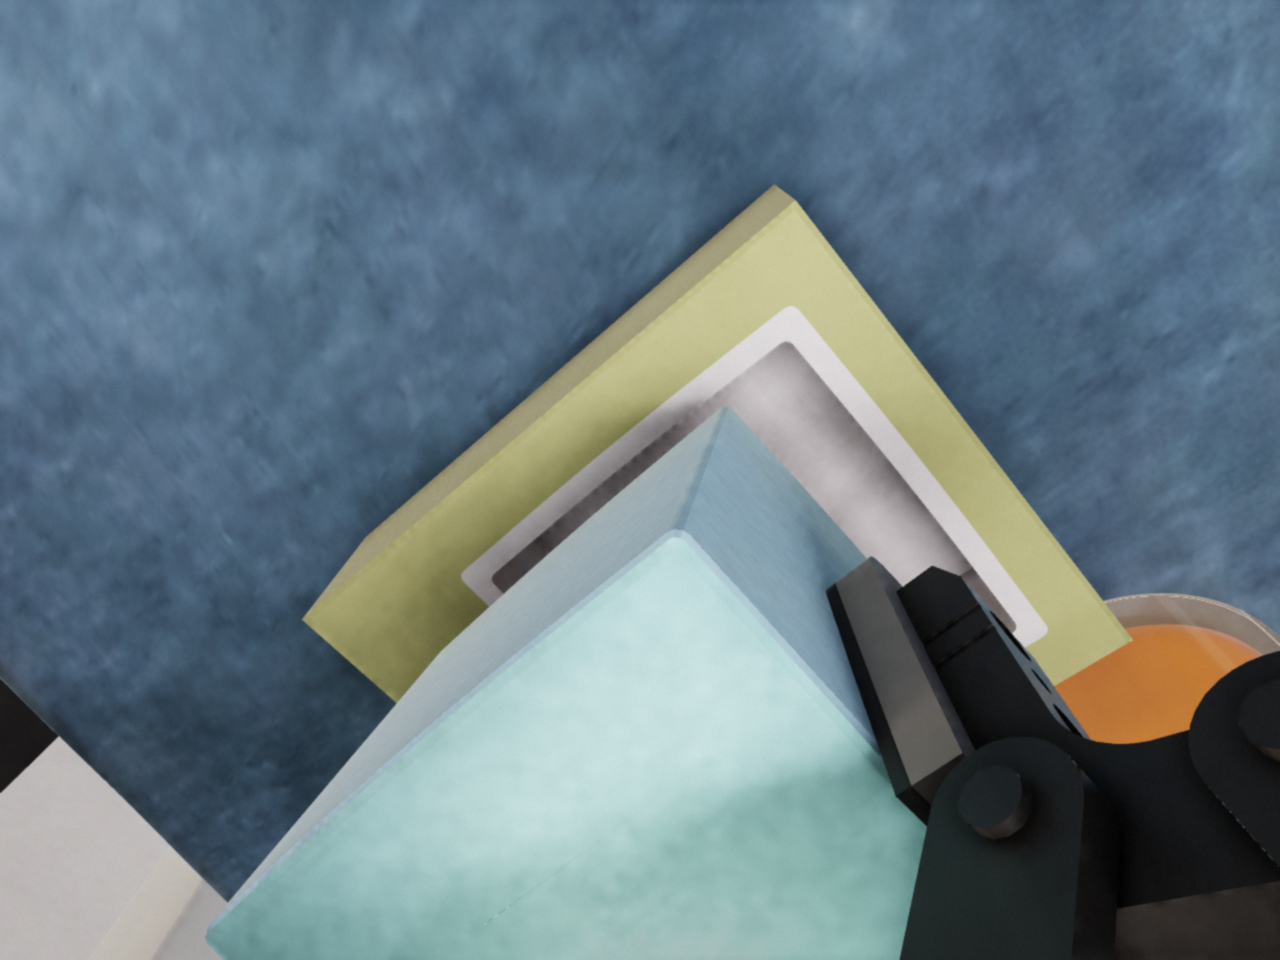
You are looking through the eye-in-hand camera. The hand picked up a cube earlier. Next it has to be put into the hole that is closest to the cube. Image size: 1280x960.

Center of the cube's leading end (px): [709, 680]
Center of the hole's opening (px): [752, 601]
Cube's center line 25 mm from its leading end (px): [697, 759]
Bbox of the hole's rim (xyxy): [484, 335, 1023, 809]
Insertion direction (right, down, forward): [0.05, -0.38, 0.92]
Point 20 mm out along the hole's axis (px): [760, 661]
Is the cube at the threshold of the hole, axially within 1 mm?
No
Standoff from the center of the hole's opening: 17.0 mm
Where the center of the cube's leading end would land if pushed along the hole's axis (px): [707, 628]
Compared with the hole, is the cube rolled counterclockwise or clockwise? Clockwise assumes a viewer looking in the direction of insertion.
Counterclockwise
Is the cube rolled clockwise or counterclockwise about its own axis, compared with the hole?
Counterclockwise
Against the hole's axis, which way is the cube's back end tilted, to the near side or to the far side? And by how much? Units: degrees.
Near side, 8 deg
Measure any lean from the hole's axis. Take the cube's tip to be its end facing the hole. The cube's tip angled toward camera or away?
away
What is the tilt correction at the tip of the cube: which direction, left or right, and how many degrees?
Left, 5°
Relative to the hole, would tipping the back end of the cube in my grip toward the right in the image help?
Yes
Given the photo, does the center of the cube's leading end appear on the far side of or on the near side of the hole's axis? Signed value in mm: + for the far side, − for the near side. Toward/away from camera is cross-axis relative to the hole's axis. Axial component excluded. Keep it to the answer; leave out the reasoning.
+5.4
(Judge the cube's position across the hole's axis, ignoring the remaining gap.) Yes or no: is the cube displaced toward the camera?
No
